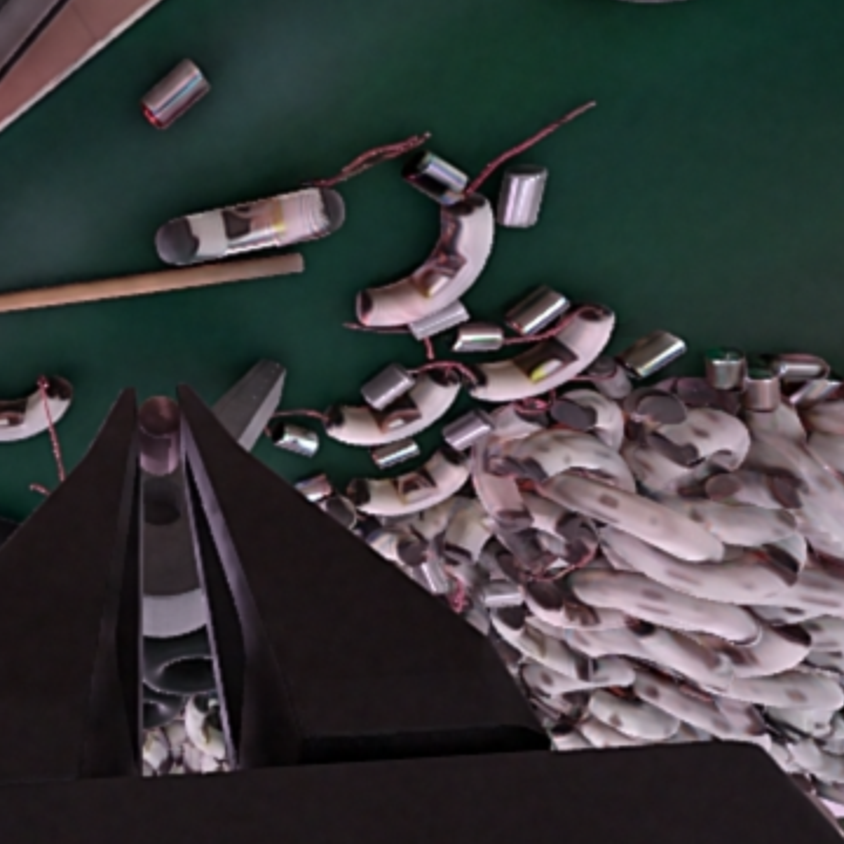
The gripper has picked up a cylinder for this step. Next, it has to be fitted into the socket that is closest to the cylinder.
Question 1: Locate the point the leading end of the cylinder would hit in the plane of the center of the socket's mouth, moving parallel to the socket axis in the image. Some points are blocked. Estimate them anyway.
(156, 516)

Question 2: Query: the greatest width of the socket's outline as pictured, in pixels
52

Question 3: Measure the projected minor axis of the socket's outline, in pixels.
48

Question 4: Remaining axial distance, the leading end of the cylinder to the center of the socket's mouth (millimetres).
26.2 mm

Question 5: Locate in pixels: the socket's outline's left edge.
(132, 498)

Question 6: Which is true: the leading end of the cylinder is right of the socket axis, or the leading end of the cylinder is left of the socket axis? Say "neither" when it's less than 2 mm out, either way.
neither

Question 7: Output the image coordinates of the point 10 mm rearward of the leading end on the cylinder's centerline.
(159, 434)

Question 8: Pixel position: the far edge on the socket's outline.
(159, 477)

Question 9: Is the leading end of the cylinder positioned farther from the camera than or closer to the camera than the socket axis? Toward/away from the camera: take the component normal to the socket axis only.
Closer

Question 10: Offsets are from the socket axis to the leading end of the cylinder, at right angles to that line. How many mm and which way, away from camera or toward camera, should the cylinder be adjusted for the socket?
5.1 mm away from the camera.

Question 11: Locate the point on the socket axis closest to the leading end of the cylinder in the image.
(161, 439)

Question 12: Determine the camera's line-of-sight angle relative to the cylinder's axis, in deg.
29

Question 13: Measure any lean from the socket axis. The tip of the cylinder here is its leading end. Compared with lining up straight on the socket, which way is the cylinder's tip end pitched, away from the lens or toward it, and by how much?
Away from the lens, 10°

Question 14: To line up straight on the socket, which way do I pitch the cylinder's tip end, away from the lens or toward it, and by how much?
Toward the lens, 10°

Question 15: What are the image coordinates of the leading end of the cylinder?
(158, 455)

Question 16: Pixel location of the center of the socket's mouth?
(159, 500)

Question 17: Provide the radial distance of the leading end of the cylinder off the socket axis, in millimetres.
5.2
